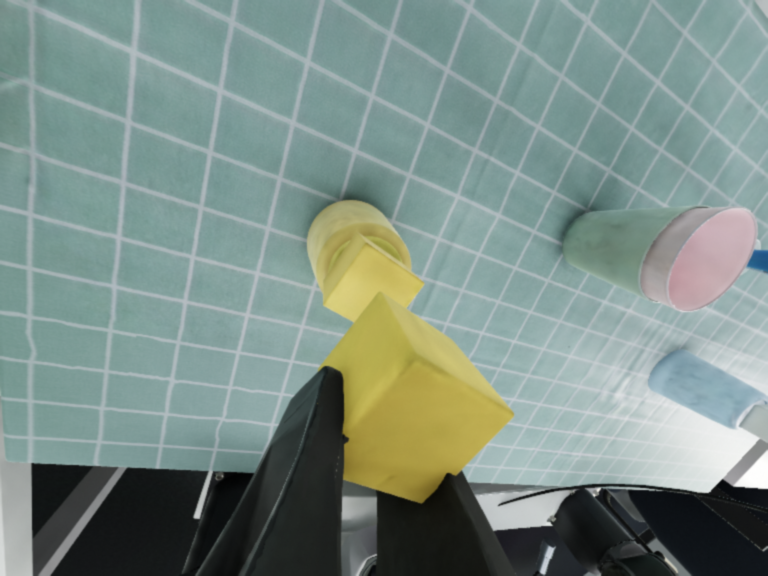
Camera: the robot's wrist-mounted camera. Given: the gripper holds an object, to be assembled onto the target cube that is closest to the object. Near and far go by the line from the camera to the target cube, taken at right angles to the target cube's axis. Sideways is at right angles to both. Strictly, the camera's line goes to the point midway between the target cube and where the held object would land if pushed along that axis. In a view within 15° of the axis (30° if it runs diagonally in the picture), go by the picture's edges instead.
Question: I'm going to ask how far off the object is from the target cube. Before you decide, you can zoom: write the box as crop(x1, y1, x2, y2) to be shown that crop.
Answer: crop(160, 200, 510, 550)
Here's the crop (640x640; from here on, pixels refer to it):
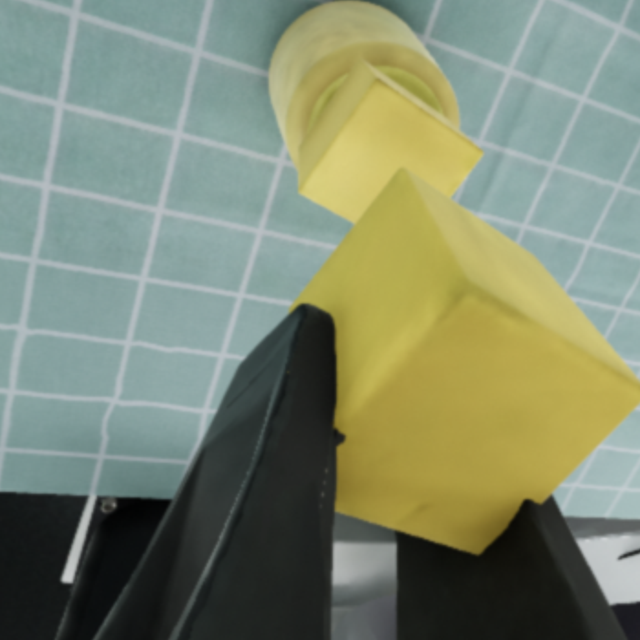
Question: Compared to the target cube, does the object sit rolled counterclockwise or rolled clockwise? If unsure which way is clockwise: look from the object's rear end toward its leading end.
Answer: Clockwise
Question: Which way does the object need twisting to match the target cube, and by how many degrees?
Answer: Counterclockwise, 2.1°
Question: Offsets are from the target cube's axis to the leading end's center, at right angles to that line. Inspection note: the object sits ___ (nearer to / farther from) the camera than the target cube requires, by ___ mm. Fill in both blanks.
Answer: Farther from, 7.4 mm
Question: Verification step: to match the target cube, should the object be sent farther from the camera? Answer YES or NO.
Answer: NO
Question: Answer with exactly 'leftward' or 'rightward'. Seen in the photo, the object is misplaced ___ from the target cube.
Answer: leftward
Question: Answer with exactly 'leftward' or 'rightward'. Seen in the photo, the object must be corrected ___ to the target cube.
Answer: rightward
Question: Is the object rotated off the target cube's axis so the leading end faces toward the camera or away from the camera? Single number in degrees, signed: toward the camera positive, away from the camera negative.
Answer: 0.5
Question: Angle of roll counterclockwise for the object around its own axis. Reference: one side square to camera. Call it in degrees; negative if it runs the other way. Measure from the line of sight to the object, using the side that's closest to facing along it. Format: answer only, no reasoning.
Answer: 33.5
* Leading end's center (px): [416, 281]
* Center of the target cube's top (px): [394, 172]
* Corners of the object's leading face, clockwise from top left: [400, 163], [535, 255], [428, 377], [286, 308]
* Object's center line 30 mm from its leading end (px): [466, 411]
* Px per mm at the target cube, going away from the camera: 3.6
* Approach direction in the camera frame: [-0.21, -0.34, 0.92]
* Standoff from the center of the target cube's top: 34.2 mm
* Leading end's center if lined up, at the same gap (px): [428, 239]
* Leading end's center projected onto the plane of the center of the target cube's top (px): [386, 205]
